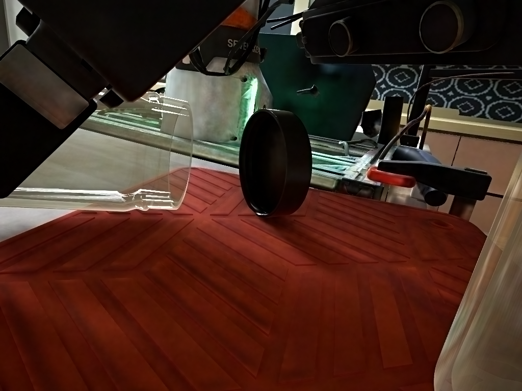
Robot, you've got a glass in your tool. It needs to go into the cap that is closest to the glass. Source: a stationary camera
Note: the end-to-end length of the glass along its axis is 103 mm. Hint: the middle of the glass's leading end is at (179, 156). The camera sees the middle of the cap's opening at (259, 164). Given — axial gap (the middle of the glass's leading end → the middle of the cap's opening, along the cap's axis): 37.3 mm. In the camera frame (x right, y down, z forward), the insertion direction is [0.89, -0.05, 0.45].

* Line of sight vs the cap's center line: 63°
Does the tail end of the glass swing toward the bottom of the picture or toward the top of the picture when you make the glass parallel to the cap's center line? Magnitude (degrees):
Down, 7°
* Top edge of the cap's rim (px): (259, 111)
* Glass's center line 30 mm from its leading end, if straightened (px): (97, 155)
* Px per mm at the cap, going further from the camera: 1.0
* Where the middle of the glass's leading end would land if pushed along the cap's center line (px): (259, 156)
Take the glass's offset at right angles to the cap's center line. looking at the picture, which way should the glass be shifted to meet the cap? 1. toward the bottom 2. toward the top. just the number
1
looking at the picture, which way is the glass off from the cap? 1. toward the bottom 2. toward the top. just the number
2
